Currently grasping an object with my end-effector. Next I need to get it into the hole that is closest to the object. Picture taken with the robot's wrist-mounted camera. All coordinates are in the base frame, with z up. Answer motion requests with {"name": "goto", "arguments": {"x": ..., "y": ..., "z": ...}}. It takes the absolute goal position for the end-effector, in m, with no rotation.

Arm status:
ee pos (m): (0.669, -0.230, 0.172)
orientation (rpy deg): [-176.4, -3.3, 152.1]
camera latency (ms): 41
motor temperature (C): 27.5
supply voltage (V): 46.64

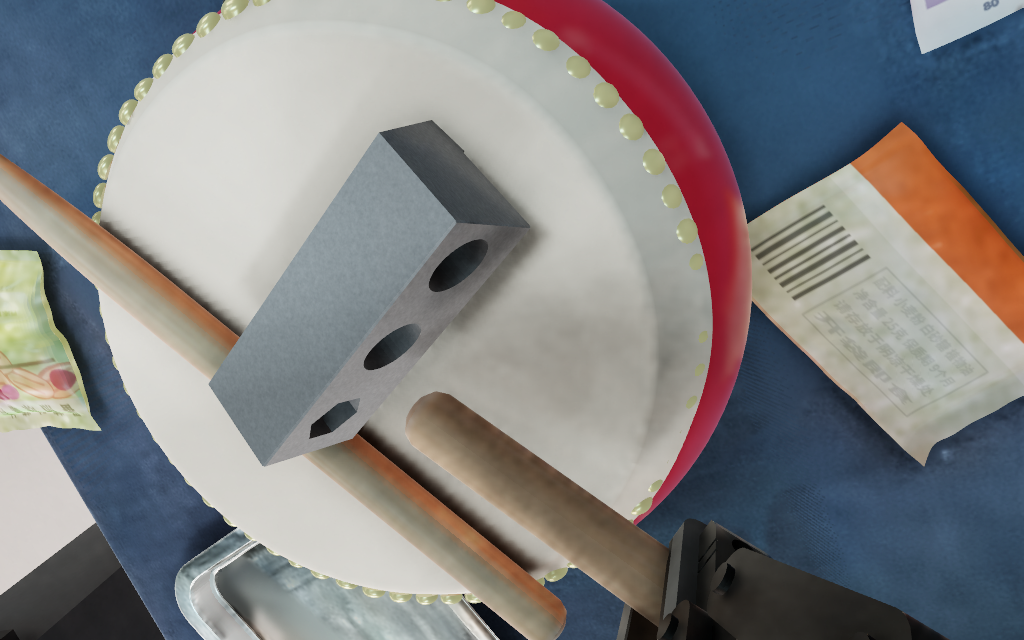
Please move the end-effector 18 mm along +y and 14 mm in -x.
{"name": "goto", "arguments": {"x": 0.655, "y": -0.212, "z": 0.172}}
